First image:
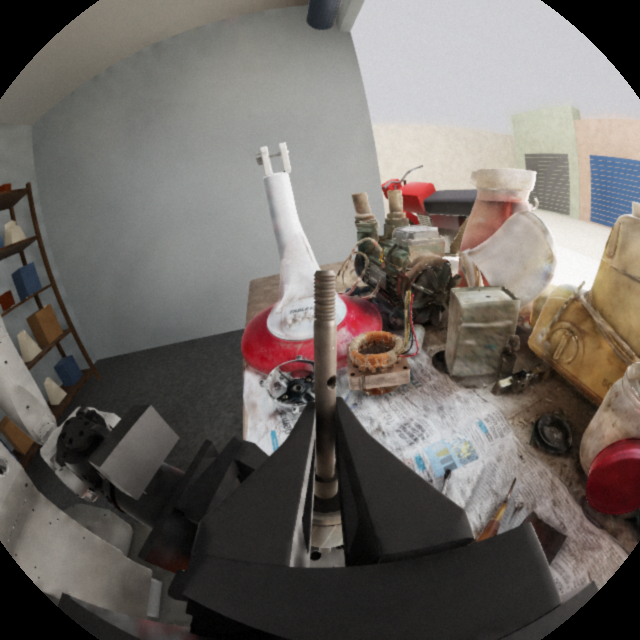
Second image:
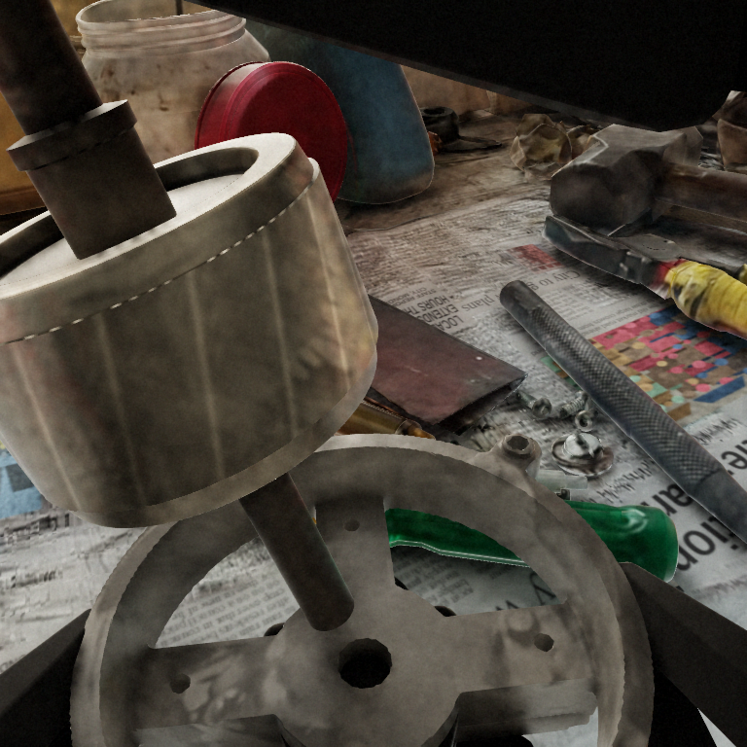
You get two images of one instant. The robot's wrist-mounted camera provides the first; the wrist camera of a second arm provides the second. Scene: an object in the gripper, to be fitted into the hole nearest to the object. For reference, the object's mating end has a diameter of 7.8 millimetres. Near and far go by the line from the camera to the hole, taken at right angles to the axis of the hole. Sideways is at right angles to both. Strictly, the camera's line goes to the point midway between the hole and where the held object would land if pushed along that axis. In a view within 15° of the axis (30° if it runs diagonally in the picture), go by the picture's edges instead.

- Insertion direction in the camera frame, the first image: [0.17, 0.88, 0.45]
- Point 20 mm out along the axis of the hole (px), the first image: (308, 548)
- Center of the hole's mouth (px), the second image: (364, 662)
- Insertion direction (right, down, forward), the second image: [0.04, 0.81, 0.58]
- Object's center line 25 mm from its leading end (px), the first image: (325, 530)
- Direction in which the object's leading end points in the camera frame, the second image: [0.32, 0.81, 0.49]
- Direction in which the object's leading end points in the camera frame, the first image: [0.01, 0.98, 0.21]
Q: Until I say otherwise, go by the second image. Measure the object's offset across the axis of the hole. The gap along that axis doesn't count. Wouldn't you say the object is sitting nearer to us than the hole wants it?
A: No
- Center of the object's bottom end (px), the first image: (325, 549)
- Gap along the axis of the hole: 5 mm
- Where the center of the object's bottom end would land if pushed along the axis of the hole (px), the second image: (333, 627)
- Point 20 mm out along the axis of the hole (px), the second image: (358, 578)
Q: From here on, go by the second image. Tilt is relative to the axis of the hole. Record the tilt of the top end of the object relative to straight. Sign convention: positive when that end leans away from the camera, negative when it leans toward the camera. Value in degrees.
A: 6.5°
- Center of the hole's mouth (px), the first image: (314, 555)
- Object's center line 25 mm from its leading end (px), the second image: (268, 494)
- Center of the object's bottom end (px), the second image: (331, 610)
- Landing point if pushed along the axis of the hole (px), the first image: (326, 550)
